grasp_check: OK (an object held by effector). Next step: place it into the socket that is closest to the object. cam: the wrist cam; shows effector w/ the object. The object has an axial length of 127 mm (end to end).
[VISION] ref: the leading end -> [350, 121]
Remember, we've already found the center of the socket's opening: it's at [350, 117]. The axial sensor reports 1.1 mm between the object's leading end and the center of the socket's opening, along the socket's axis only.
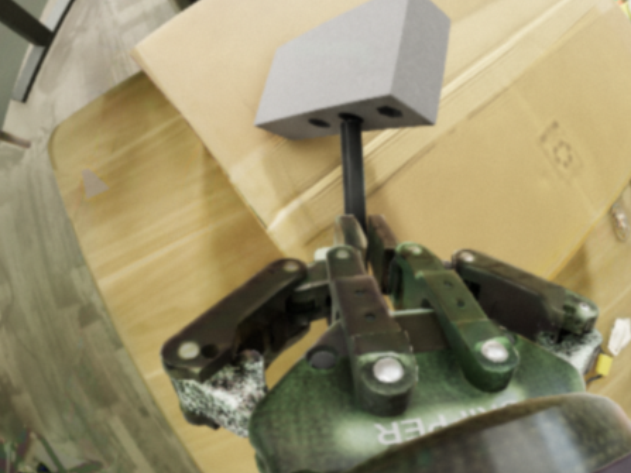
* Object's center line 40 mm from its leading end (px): [355, 202]
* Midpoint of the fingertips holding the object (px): [356, 233]
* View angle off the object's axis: 73°
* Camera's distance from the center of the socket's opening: 18.2 cm
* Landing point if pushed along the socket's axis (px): [350, 119]
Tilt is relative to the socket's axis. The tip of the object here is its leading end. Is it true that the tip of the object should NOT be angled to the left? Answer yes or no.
yes
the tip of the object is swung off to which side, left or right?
left
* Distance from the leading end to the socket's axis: 2.2 mm
